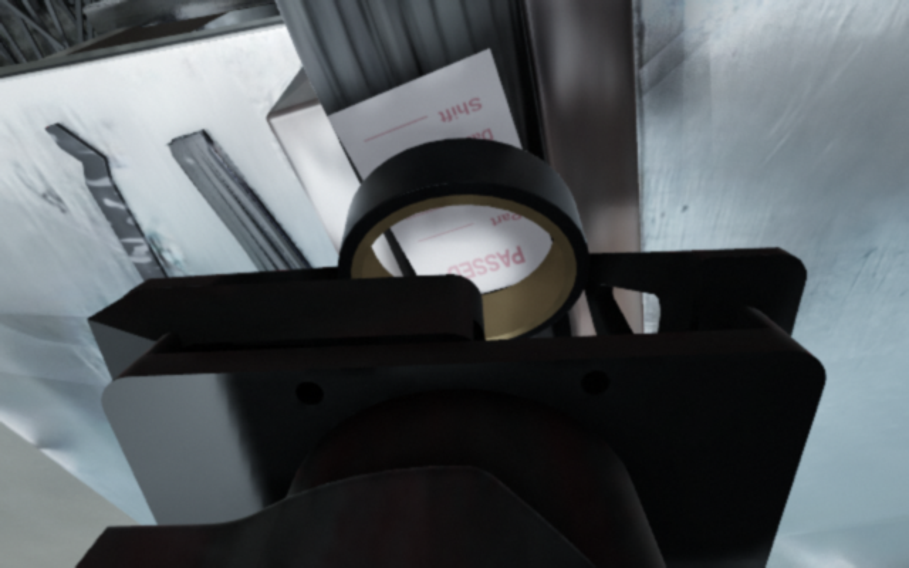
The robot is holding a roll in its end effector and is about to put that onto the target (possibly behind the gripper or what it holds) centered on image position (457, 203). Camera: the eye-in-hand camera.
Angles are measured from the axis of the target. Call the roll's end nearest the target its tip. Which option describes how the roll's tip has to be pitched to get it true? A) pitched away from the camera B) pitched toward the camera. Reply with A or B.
A
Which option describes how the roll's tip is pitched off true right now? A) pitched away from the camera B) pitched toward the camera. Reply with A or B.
B
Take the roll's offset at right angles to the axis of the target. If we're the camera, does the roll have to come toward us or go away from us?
toward us
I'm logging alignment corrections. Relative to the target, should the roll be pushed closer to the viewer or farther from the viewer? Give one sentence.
It should be pushed closer to the viewer.
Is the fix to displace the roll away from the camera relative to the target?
No
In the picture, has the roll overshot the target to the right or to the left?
It has overshot to the right.
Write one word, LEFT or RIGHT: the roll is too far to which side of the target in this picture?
RIGHT
